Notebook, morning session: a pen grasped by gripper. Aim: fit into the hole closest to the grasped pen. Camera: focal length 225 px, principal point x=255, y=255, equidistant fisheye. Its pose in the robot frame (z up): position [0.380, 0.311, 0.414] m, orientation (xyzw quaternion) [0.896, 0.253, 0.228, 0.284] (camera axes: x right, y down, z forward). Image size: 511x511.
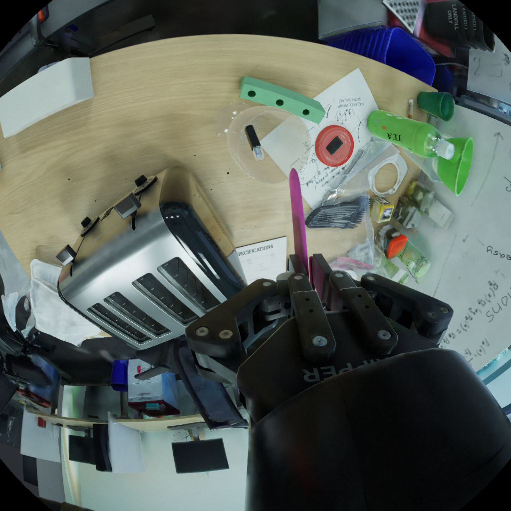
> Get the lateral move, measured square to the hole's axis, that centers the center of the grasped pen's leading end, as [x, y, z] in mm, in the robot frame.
[-1.5, 1.4, 0.7]
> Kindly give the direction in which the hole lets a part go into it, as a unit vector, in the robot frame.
[0.00, 0.42, -0.91]
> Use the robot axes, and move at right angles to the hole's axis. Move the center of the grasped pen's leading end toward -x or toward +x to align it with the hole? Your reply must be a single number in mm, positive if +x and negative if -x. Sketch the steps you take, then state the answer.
Move to the right ≈ 0.4 mm, along [0.58, 0.74, 0.35]
Move away from the viewer ≈ -2.1 mm, along [0.82, -0.52, -0.25]
x: 0.4 × 0.58 + -2.1 × 0.82 = -1.5 mm
So: -1.5
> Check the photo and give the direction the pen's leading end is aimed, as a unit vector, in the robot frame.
[-0.16, 0.56, -0.81]
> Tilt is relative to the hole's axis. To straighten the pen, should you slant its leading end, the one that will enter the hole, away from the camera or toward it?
away
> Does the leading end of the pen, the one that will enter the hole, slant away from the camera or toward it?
toward
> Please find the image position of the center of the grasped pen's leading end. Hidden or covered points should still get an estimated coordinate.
x=293, y=168
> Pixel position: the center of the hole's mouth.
x=279, y=102
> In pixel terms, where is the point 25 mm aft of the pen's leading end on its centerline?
x=295, y=190
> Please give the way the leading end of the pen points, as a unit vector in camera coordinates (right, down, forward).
[-0.01, -0.96, 0.29]
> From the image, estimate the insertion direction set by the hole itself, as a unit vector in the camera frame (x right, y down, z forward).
[0.01, -0.87, 0.50]
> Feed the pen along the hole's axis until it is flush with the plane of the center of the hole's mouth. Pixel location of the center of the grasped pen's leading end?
x=279, y=103
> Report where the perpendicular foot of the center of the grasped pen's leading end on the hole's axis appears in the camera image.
x=293, y=166
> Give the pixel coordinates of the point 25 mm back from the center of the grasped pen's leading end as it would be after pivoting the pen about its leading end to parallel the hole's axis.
x=296, y=186
